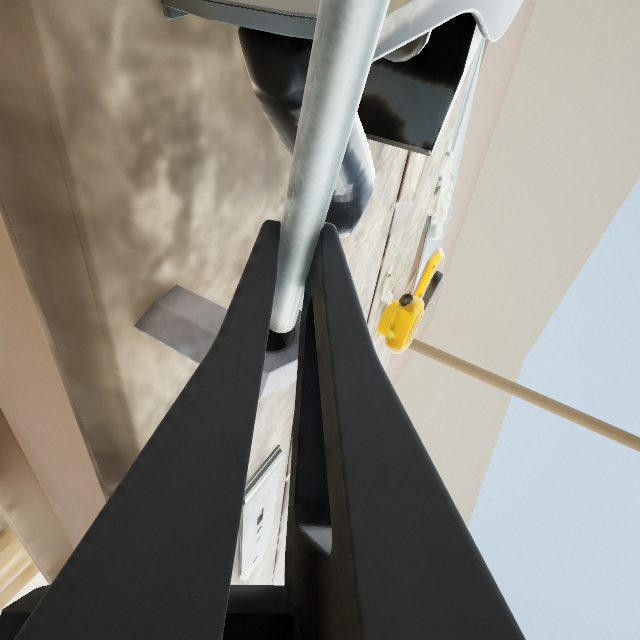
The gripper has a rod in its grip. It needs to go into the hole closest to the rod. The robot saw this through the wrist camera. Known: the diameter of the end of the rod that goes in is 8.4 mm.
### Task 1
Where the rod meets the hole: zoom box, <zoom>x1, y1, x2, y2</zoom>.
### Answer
<zoom>190, 250, 320, 380</zoom>
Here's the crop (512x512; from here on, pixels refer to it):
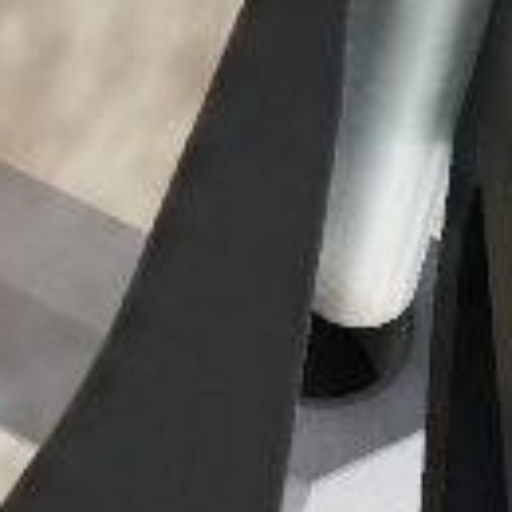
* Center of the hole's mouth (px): [317, 318]
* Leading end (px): [354, 281]
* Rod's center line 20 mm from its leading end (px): [395, 109]
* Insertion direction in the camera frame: [-0.23, 0.47, 0.86]
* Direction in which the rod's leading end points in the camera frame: [-0.20, 0.52, 0.83]
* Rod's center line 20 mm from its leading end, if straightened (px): [402, 127]
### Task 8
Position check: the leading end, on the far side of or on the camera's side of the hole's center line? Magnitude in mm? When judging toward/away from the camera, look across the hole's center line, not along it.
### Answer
Far side, 1.8 mm
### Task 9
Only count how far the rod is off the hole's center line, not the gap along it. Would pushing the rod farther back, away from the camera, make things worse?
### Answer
Yes
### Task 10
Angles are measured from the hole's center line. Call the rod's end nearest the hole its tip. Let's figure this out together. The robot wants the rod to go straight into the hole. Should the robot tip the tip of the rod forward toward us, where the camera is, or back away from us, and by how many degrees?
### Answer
Back away from us, 3 degrees.
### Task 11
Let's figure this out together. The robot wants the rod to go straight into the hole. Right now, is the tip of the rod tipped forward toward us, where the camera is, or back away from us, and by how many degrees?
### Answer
Forward toward us, 3 degrees.
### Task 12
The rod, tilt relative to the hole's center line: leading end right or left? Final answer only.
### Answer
Right
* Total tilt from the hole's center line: 4 degrees
